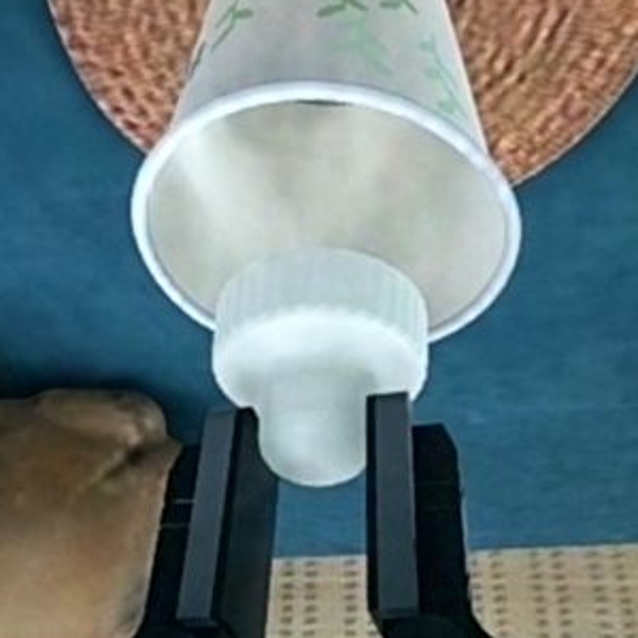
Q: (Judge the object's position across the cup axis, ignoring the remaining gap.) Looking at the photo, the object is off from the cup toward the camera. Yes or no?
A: No

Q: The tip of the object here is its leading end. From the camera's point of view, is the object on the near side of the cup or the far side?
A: The far side.

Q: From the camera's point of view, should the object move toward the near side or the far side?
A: Toward the near side.

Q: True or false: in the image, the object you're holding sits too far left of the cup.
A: True
